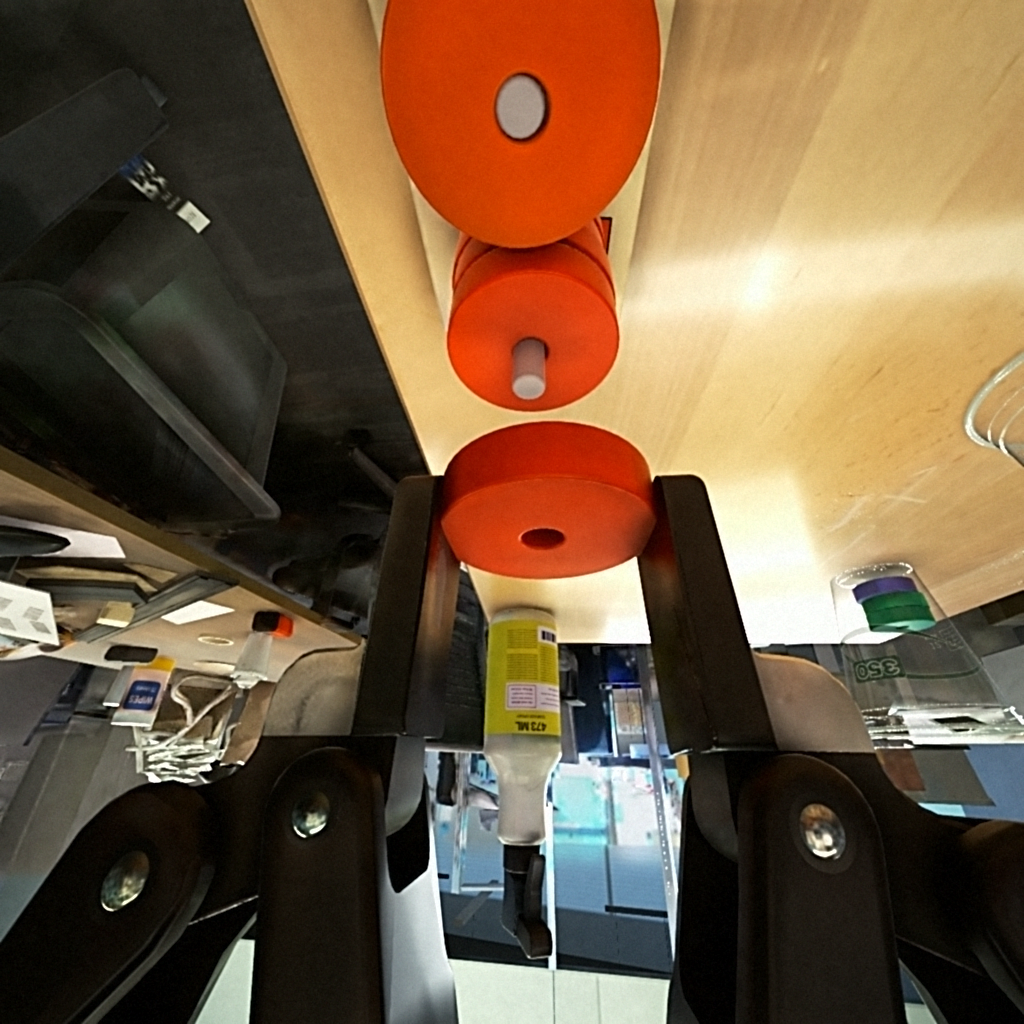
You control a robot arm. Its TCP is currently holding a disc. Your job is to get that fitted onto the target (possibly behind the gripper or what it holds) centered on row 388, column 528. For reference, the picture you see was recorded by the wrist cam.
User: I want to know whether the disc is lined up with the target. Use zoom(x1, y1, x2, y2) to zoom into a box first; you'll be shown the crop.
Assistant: zoom(400, 310, 740, 650)
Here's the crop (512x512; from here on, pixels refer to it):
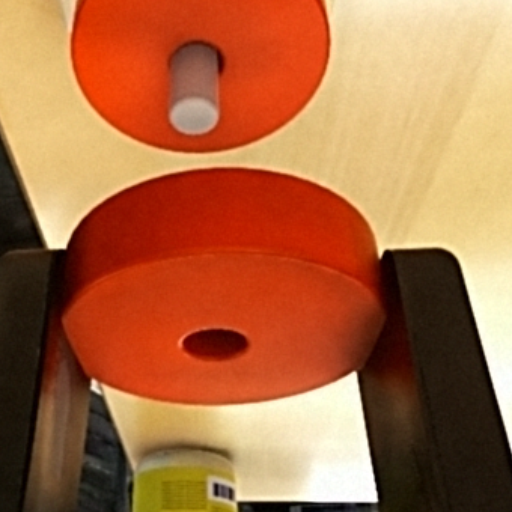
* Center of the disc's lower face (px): (218, 270)
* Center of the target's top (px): (193, 118)
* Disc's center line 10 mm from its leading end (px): (220, 343)
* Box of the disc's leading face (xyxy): [64, 164, 376, 341]
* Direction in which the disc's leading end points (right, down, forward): [0.01, -0.86, 0.51]

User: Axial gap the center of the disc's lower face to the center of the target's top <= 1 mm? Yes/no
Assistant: No
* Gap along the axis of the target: 23.3 mm
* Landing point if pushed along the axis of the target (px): (214, 129)

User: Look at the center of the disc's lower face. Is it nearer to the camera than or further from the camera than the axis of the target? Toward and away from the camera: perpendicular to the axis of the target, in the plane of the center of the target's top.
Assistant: Further

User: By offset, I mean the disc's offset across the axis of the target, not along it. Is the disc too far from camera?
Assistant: Yes
